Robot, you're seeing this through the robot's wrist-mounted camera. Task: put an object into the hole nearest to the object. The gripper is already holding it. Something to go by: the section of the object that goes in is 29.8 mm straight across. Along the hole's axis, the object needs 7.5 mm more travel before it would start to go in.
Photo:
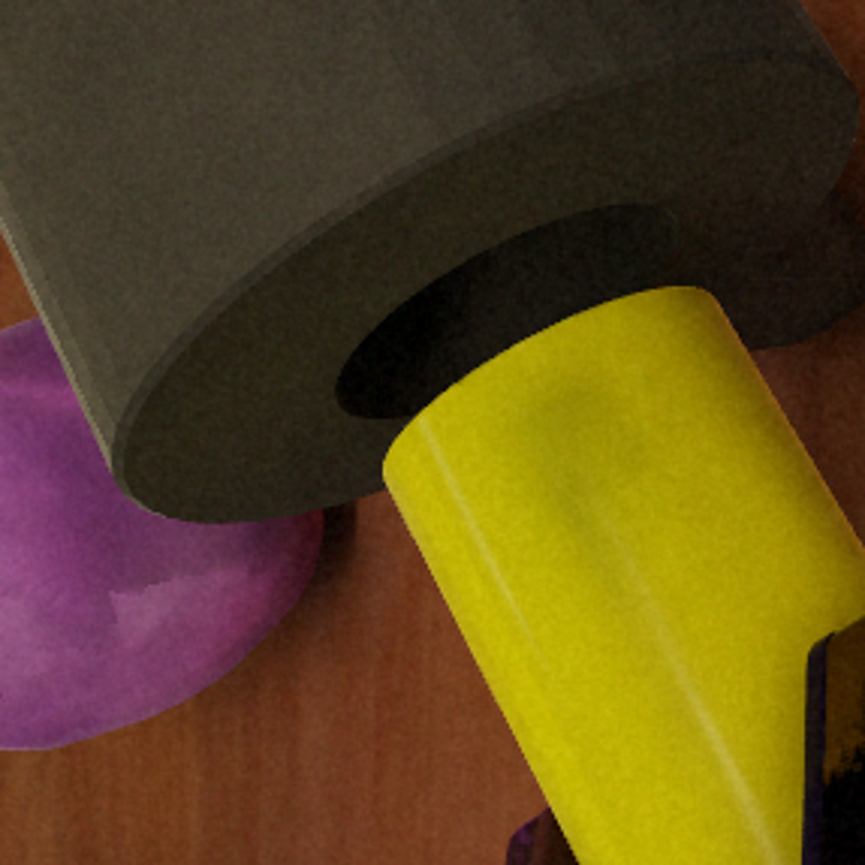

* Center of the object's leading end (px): x=551, y=388
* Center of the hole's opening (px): x=512, y=316
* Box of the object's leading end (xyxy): [380, 283, 714, 486]
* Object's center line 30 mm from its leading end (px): x=737, y=728
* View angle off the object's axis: 74°
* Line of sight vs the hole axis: 71°
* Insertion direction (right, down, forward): [-0.48, -0.83, 0.29]
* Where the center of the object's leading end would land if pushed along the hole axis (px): x=508, y=310
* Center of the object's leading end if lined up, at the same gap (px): x=555, y=393
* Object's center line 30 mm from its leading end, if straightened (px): x=739, y=727

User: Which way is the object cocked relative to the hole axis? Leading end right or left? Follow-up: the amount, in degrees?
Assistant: 0°

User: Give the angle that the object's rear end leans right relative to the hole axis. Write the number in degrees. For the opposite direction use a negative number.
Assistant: 0

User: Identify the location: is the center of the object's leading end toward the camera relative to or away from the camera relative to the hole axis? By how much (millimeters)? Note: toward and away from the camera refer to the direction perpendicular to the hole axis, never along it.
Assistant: Toward, 1.7 mm

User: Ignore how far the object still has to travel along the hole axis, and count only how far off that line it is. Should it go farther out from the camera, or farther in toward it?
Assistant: Farther out from the camera, 1.7 mm.
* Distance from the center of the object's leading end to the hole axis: 1.7 mm
